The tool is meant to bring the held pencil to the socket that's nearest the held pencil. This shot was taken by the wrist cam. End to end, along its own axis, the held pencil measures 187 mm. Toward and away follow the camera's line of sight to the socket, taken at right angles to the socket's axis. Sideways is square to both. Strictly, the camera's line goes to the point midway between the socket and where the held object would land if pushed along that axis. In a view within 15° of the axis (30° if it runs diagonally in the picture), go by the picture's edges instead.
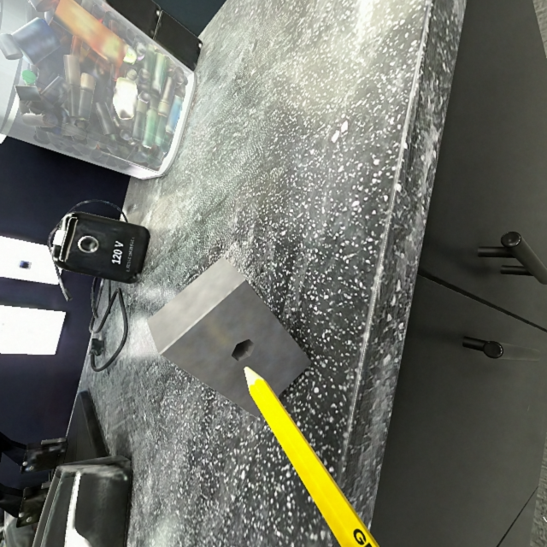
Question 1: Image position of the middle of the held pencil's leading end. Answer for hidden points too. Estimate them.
(245, 367)

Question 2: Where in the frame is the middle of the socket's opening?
(243, 350)

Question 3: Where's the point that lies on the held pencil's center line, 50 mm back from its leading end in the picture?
(324, 490)

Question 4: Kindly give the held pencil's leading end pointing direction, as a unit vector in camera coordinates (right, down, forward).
[-0.50, -0.41, 0.76]

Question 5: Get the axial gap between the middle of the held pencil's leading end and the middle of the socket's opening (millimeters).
6.0 mm

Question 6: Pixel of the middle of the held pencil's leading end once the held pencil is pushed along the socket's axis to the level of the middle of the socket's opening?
(239, 358)

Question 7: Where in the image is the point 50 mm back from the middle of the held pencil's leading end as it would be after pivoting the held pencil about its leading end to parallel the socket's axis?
(328, 487)

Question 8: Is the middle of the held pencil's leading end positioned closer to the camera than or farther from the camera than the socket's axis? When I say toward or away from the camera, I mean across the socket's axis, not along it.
farther

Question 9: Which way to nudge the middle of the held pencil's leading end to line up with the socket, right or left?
right

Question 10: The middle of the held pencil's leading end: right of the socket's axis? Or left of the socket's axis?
left

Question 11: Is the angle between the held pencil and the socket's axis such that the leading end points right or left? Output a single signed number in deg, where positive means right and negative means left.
1

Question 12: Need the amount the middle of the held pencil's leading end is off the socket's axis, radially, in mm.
4.1 mm
